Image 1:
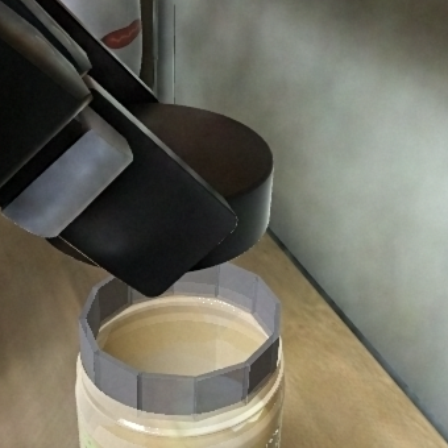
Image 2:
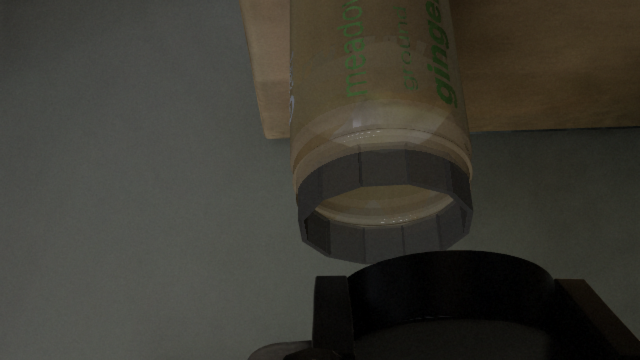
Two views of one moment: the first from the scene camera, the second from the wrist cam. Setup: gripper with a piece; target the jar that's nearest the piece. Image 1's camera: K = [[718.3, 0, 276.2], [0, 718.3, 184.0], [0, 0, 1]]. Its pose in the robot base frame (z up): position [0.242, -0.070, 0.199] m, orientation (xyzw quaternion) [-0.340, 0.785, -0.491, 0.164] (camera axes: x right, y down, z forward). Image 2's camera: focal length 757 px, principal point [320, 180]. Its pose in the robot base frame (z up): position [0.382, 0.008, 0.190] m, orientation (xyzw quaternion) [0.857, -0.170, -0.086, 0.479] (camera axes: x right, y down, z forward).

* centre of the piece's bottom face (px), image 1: [154, 207]
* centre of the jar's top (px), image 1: [183, 310]
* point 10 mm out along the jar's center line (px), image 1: [183, 271]
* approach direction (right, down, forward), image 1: [-0.08, 0.88, 0.46]
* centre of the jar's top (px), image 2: [385, 226]
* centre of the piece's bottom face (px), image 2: [443, 295]
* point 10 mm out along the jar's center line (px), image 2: [387, 264]
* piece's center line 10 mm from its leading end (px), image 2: [446, 337]
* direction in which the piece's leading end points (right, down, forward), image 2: [0.00, -0.86, 0.50]
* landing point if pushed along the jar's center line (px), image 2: [435, 220]
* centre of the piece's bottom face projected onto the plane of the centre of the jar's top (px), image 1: [154, 281]
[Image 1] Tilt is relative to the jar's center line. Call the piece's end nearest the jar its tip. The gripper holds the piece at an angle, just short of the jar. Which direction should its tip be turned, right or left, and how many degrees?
Right, 1.7 degrees
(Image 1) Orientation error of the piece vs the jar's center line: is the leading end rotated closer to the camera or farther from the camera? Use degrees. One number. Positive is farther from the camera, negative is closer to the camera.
0.7
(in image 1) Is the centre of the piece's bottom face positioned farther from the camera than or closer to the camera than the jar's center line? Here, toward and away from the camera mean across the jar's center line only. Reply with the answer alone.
farther
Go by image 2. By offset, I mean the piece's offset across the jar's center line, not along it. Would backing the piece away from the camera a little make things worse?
No
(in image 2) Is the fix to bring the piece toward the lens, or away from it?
Away from the lens, 1.2 mm.
